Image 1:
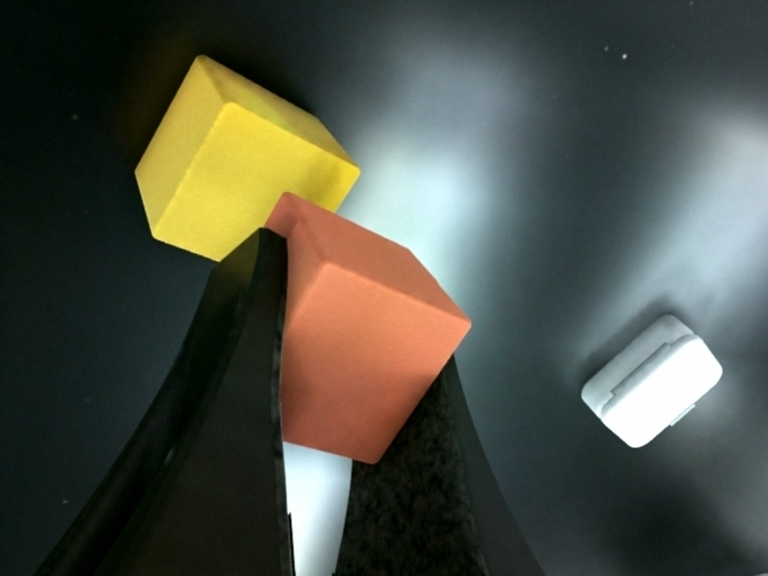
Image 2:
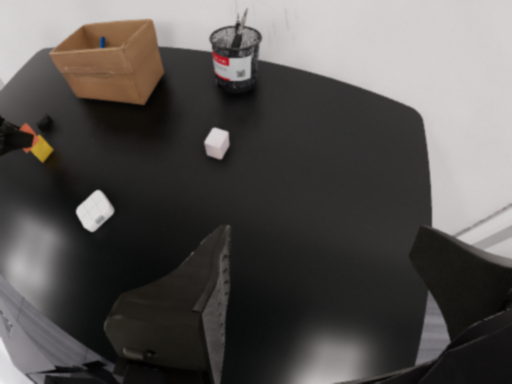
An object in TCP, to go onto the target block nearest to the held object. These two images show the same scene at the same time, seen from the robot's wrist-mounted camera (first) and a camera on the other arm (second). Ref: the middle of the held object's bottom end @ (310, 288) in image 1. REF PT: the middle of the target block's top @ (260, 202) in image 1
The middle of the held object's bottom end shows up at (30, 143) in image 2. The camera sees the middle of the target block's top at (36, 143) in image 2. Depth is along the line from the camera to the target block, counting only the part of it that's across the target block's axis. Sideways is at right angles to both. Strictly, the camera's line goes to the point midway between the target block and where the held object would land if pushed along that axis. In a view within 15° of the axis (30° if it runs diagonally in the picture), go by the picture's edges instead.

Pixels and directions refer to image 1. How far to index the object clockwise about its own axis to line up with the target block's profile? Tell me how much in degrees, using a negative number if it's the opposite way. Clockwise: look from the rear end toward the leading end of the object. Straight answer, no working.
0.7
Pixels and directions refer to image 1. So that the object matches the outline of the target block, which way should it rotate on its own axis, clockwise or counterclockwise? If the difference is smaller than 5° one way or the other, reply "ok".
ok
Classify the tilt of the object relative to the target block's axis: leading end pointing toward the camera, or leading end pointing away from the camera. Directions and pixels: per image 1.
away
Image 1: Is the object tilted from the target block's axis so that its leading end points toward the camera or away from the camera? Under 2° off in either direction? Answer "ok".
away
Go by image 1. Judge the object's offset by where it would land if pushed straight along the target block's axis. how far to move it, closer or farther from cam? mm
closer, 14.1 mm
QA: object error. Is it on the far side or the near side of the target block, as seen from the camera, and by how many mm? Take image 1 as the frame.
Far side, 14.1 mm
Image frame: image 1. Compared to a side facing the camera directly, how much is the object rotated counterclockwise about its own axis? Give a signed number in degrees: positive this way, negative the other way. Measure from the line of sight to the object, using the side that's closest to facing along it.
34.5
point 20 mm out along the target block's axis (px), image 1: (285, 248)
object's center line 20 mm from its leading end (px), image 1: (337, 337)
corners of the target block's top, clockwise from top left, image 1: (227, 97), (364, 169), (287, 287), (148, 237)
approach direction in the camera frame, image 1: [-0.38, -0.55, 0.74]
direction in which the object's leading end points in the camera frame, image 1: [-0.35, -0.47, 0.81]
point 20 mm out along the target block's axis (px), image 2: (30, 137)
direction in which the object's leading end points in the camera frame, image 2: [0.01, 0.53, 0.85]
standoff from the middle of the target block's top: 17.4 mm
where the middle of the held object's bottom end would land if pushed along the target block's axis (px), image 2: (36, 149)
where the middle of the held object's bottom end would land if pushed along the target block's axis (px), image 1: (287, 247)
